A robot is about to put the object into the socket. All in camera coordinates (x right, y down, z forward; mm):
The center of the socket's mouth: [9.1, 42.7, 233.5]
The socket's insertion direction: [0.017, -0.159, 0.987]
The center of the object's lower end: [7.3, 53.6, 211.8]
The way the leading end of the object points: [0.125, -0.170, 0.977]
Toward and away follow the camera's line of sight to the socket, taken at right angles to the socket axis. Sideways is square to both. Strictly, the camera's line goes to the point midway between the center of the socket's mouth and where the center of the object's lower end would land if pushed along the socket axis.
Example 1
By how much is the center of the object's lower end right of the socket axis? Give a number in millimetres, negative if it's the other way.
-1.8
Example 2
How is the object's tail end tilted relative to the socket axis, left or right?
Left
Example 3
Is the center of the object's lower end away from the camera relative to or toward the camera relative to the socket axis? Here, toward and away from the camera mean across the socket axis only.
Away
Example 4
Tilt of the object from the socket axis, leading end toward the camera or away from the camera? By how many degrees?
0°
